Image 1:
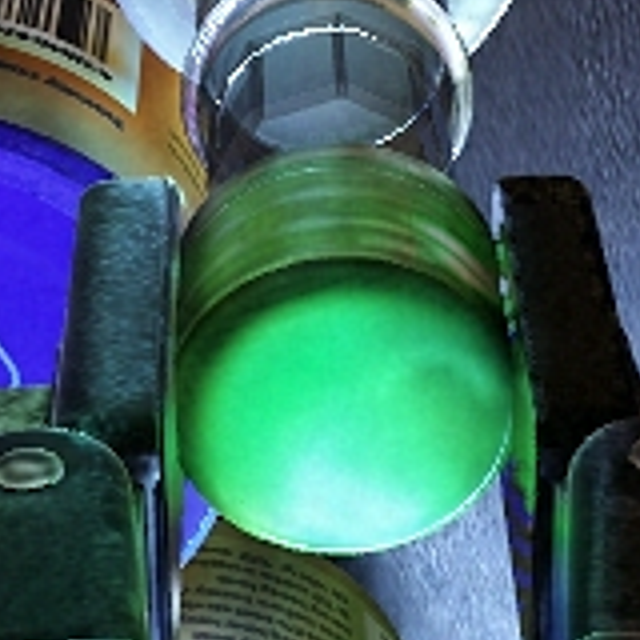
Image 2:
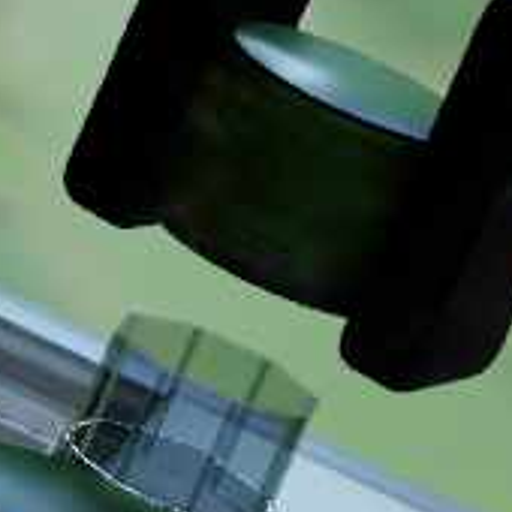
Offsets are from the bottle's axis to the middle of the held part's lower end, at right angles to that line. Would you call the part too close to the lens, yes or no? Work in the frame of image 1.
No
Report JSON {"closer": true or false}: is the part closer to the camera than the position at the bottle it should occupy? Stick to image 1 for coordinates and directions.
{"closer": false}
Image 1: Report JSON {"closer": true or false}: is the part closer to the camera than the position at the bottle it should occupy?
{"closer": false}
